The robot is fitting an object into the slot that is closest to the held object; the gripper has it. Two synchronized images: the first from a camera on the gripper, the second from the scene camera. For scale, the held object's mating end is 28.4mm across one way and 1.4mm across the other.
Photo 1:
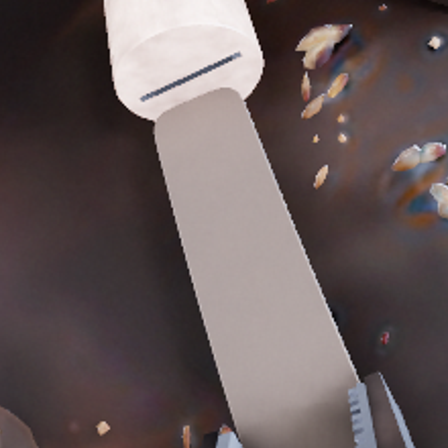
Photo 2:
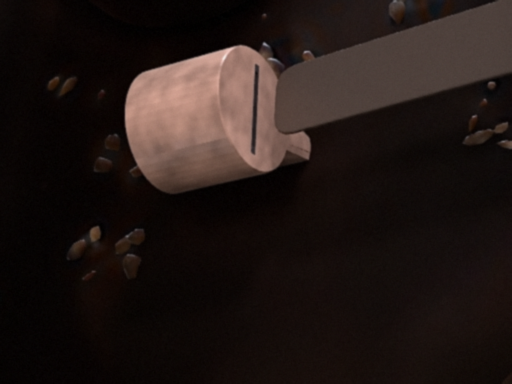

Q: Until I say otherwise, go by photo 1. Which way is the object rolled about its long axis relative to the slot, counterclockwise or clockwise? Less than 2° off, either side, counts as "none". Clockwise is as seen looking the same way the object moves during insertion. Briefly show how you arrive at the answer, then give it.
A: Across its leading end, its midline runs from (158, 113) to (227, 84)
Matched to the slot, that would run from (160, 115) to (225, 82)
So it's rolled about 6° clockwise
Final answer: clockwise
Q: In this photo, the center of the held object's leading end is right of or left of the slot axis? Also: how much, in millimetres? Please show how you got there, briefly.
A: Leading end at (192, 99), slot at (189, 77)
Gap along the axis ≈ 8.9 mm
Pushed straight in, it lands at (187, 77)
Its miss has a component of 2.1 px left
Scale that way ≈ 3.29 px/mm
Offset = 2.1 / 3.29 = 0.6 mm
Final answer: 0.6 mm left
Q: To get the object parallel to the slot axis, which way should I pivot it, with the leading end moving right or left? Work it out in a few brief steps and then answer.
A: Leading end at (192, 99)
50 mm back along its center line: (239, 242)
If it were straight, that would be at (228, 245)
The difference has a component of 11.2 px right
At about 3.97 px/mm, that's 11.2 / 3.97 = 2.8 mm
Its tail end leans asin(2.8 / 50) = 3° that way, so its leading end points left
Final answer: right
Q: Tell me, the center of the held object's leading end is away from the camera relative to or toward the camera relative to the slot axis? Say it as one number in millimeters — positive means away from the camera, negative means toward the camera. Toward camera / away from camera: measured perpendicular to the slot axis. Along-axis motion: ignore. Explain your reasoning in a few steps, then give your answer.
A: Photo 1: leading end at (192, 99), slot at (189, 77)
Photo 2: leading end at (275, 104), slot at (255, 108)
Let g be the gap along the axis, d the offset away from photo 1's camera, and s the offset to the right in photo 1
s ≈ -0.6 mm
In photo 1 it looks 6.6 mm out along the axis: 0.76 g + 0.65 d = 6.6
In photo 2 it looks 0.2 mm across the axis (down is positive): 0.76 d - 0.64 s = 0.2
Solving: g = 8.9 mm, d = -0.2 mm
Final answer: -0.2
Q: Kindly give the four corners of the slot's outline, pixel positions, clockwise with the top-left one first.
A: (146, 94), (231, 55), (234, 59), (150, 98)
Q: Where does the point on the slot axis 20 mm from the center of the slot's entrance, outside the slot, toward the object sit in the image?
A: (202, 128)
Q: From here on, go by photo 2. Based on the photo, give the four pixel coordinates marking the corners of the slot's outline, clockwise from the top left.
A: (255, 70), (258, 73), (255, 147), (251, 145)
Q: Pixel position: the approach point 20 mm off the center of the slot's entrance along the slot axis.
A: (303, 96)
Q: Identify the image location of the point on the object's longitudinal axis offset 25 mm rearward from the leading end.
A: (338, 85)
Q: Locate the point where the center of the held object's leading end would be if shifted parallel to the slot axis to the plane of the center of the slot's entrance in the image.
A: (254, 109)
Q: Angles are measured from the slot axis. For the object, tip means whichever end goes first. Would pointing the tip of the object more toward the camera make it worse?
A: Yes
